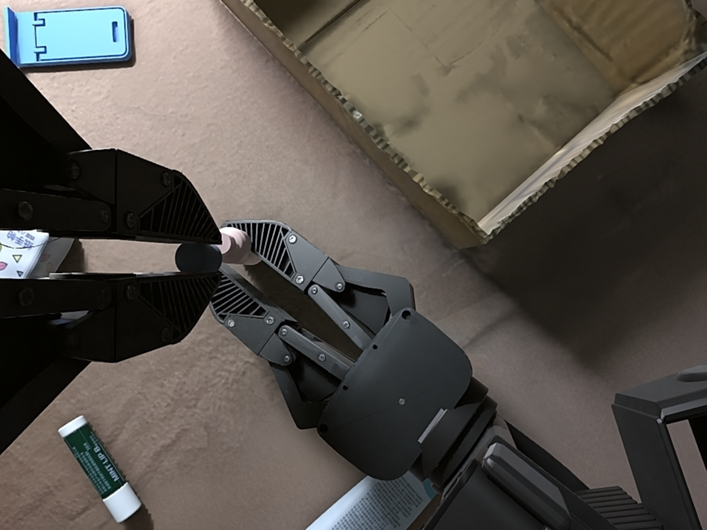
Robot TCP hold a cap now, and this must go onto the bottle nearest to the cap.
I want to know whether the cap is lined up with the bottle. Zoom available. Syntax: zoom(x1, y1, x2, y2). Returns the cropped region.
zoom(180, 200, 280, 300)
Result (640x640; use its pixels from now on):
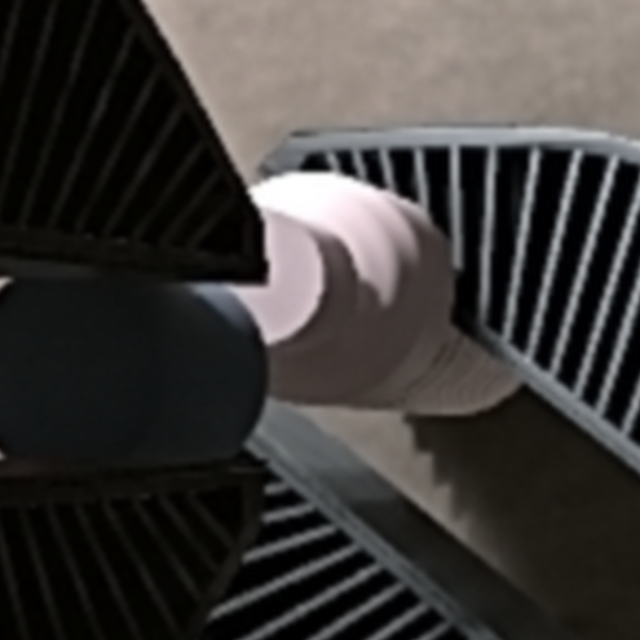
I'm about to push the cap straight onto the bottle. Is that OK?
Not yet. Swing the cap's tail end 2° toward the top of the picture and 15° toward the viewer, pivoting on its leading end. Shift the cap 8.4 mm toward the top of the picture and 4.4 mm away from the viewer. Then slide it straight on.
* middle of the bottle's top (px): [254, 276]
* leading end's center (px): [182, 375]
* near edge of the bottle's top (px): [323, 286]
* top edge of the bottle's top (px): [264, 207]
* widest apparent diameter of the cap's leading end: 207 px
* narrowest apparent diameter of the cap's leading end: 182 px
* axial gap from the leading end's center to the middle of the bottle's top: 27.2 mm
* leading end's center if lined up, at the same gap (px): [140, 253]
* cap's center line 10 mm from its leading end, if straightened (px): [135, 371]
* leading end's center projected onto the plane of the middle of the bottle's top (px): [291, 384]
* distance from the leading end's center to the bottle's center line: 9.4 mm
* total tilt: 15°
